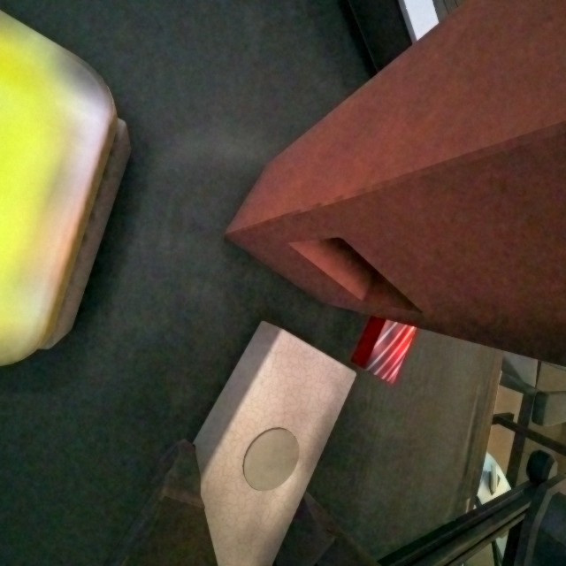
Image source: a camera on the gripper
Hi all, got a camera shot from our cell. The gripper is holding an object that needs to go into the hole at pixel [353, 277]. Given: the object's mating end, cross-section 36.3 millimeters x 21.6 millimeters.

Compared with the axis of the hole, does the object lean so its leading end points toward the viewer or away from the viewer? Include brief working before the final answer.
Leading end at (307, 345)
50 mm back along its center line: (241, 476)
If it were straight, that would be at (243, 473)
The difference has a component of 4.4 px toward the viewer
At about 1.69 px/mm, that's 4.4 / 1.69 = 2.6 mm
Its tail end leans asin(2.6 / 50) = 3° that way, so its leading end points away from the viewer
Answer: away
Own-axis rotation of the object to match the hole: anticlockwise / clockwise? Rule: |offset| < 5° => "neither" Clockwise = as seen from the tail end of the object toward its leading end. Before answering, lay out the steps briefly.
Across its leading end, its midline runs from (270, 323) to (340, 364)
Matched to the hole, that would run from (273, 324) to (337, 362)
So it's rolled about 8° anticlockwise
Answer: clockwise
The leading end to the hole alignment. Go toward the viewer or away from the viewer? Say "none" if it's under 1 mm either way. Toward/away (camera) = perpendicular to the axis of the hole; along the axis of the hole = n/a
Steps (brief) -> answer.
Leading end at (307, 345), hole at (353, 277)
Gap along the axis ≈ 25.2 mm
Pushed straight in, it lands at (336, 289)
Its miss has a component of 17.8 px away from the viewer
Scale that way ≈ 0.77 px/mm
Offset = 17.8 / 0.77 = 23.1 mm
Answer: toward
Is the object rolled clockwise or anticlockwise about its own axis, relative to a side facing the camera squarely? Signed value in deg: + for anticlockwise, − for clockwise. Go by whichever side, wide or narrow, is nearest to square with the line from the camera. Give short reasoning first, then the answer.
Across its leading end, its midline runs from (270, 323) to (340, 364)
Square to the camera, that would run from (267, 323) to (351, 369)
So it's rolled about 32° clockwise
Answer: -32
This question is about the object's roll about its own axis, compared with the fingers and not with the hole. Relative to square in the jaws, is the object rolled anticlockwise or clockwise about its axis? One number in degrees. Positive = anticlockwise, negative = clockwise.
6
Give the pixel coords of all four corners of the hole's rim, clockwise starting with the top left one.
(286, 242), (340, 236), (424, 313), (361, 300)
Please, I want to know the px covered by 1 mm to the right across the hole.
3.3
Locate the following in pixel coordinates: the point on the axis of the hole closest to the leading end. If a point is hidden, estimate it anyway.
(317, 351)
